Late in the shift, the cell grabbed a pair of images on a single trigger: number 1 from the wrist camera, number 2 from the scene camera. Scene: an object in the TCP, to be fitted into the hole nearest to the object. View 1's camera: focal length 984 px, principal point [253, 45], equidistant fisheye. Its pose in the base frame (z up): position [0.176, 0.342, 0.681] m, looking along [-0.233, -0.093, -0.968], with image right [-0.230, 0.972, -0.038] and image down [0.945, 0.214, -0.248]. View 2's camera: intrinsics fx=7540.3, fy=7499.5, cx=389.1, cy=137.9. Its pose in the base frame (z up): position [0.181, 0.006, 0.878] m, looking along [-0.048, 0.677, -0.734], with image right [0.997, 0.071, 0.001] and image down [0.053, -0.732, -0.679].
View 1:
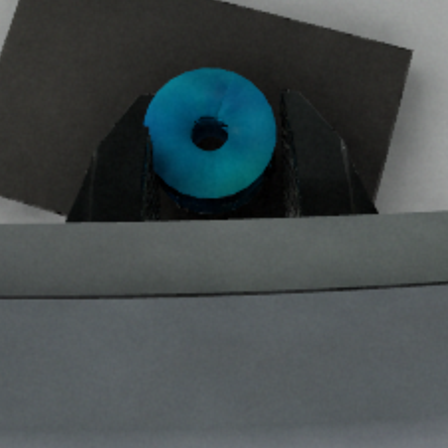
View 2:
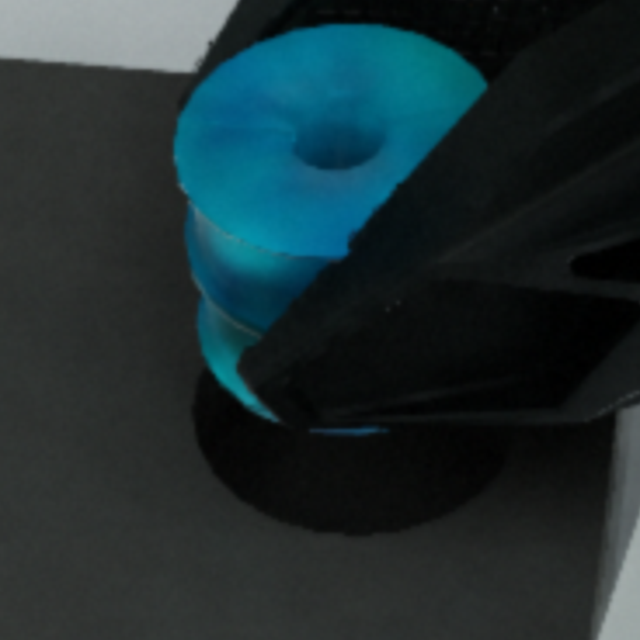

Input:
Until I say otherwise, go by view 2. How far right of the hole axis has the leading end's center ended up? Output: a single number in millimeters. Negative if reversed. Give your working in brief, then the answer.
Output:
Leading end at [358, 317], hole at [356, 409]
Gap along the axis ≈ 9.2 mm
Pushed straight in, it lands at [358, 410]
Its miss has a component of 2.0 px right
Scale that way ≈ 15.42 px/mm
Offset = 2.0 / 15.42 = 0.1 mm
=> +0.1
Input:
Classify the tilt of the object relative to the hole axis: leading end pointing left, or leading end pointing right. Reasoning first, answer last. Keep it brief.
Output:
Leading end at [358, 317]
10 mm back along its center line: [345, 207]
If it were straight, that would be at [357, 212]
The difference has a component of 12.1 px left
At about 15.87 px/mm, that's 12.1 / 15.87 = 0.8 mm
Its tail end leans asin(0.8 / 10) = 5° that way, so its leading end points right
=> right
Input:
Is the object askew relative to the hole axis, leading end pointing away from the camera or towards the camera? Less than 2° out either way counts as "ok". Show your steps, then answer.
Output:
Leading end at [358, 317]
10 mm back along its center line: [345, 207]
If it were straight, that would be at [357, 212]
The difference has a component of 5.7 px away from the camera
At about 11.69 px/mm, that's 5.7 / 11.69 = 0.5 mm
Its tail end leans asin(0.5 / 10) = 3° that way, so its leading end points towards the camera
=> towards
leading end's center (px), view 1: [211, 154]
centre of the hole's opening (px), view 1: [216, 160]
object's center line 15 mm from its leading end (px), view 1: [209, 133]
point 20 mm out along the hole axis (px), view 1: [206, 143]
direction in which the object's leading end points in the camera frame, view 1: [-0.02, 0.31, 0.95]
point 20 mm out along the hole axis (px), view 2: [355, 203]
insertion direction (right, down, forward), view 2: [0.00, 0.68, 0.73]
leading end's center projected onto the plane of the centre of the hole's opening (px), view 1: [215, 161]
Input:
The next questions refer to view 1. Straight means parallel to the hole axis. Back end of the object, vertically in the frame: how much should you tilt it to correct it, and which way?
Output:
4°, down
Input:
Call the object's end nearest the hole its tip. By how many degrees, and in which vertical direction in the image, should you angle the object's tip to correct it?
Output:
4° up
